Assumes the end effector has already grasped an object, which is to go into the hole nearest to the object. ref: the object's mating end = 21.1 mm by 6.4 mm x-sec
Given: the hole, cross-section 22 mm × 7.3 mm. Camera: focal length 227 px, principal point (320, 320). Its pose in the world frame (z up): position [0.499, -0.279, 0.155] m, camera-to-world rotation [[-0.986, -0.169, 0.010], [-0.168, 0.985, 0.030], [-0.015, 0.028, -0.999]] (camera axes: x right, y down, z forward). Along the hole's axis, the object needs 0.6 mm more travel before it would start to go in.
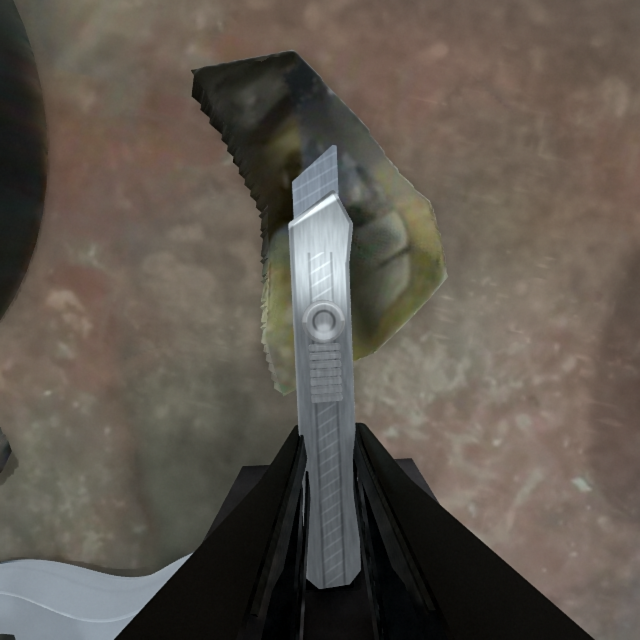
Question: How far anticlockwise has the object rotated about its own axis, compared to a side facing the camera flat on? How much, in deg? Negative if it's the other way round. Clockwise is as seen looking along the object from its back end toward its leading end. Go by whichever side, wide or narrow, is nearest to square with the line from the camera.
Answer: 6
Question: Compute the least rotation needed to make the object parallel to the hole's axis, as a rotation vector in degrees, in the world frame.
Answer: [1, 0, 1]
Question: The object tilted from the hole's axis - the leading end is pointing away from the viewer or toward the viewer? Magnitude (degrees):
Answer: away, 1°
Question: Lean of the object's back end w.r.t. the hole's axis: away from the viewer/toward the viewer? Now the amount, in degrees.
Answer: toward, 1°
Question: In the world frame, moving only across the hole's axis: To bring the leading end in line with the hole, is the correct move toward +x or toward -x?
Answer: +x
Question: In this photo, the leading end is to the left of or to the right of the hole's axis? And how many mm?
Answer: right, 2.9 mm
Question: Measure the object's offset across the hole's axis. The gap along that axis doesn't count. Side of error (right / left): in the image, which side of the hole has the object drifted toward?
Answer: Right
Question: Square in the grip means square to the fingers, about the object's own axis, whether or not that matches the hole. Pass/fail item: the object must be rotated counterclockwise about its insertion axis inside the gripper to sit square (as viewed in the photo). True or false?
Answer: False
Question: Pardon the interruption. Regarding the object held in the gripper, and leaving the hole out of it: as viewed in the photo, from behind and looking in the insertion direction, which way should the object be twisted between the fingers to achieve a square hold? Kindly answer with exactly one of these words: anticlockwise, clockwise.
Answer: clockwise
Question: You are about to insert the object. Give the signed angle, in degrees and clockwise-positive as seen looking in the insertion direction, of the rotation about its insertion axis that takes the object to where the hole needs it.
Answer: +6°
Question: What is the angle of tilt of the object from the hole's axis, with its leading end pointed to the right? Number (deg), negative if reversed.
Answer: -1
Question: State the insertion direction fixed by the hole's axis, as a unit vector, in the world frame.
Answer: [-0.22, 0.97, 0.00]
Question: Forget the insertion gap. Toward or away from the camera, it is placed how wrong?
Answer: Too much toward the camera
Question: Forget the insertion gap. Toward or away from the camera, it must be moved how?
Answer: Away from the camera
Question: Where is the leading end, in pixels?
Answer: (333, 579)
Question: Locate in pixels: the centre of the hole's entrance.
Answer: (325, 577)
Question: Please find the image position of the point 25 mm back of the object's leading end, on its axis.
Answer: (331, 516)
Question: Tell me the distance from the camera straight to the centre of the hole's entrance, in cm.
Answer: 13.4 cm
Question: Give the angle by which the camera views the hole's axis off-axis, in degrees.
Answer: 40°
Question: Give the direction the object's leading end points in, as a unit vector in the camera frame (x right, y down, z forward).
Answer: [0.04, 1.00, 0.04]
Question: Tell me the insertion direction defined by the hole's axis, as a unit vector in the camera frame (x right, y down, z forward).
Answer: [0.06, 1.00, 0.03]
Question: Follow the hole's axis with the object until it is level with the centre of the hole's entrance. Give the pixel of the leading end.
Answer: (333, 580)
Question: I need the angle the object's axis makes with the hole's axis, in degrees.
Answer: 1°
